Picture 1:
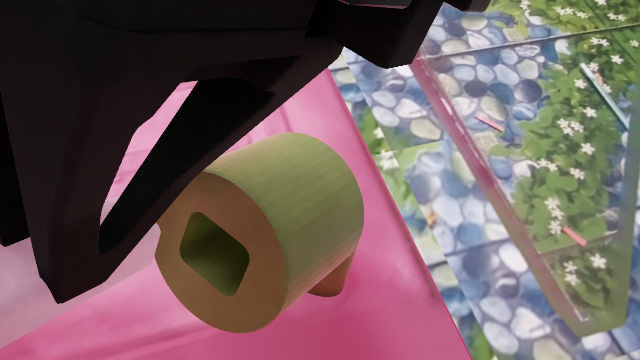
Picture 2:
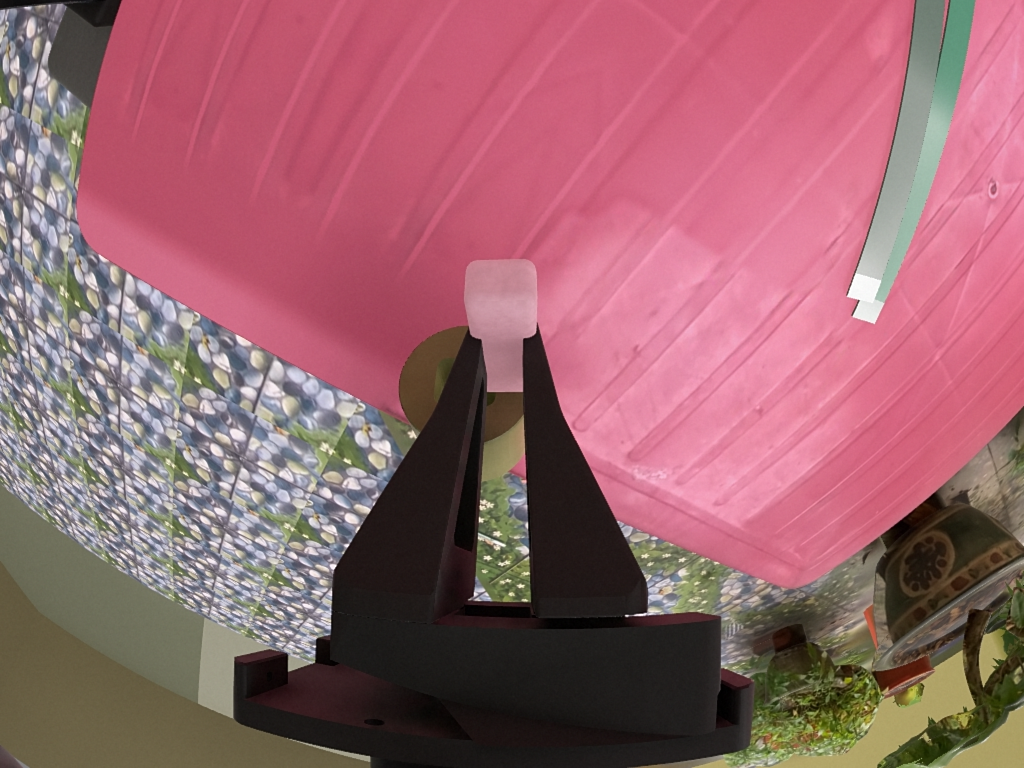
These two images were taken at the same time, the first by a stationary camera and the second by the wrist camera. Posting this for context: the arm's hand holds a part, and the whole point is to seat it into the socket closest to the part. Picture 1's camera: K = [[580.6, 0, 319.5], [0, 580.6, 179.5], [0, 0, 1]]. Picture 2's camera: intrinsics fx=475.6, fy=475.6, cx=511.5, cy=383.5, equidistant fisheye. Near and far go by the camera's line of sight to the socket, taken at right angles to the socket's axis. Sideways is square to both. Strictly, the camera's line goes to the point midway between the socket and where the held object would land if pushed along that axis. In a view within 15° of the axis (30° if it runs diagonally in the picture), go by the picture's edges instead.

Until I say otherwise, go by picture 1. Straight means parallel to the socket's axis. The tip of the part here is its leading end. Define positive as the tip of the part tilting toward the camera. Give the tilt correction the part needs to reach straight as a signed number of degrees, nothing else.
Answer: 2
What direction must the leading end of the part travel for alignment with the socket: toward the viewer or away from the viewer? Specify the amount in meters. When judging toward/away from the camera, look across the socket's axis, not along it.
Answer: toward, 0.0039 m
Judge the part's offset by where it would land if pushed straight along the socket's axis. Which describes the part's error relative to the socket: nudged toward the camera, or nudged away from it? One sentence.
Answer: It's nudged away from the camera.
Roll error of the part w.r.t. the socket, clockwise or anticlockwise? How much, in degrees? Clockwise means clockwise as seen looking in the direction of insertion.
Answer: anticlockwise, 2°
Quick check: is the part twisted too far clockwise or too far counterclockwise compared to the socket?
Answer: counterclockwise
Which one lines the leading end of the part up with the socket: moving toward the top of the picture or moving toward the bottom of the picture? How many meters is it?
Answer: down, 0.0155 m
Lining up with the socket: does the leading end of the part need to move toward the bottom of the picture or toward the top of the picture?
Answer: down
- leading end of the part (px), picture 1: (137, 228)
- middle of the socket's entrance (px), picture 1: (213, 254)
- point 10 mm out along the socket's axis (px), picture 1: (188, 269)
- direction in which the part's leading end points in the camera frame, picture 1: [0.48, -0.28, 0.83]
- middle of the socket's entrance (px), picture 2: (465, 381)
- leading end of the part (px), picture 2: (507, 375)
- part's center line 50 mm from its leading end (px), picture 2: (500, 277)
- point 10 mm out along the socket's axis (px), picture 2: (463, 367)
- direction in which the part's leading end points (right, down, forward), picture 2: [0.03, 0.43, 0.90]
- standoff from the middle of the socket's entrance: 0.0148 m
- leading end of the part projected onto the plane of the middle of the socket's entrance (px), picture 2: (507, 395)
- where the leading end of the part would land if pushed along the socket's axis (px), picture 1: (178, 209)
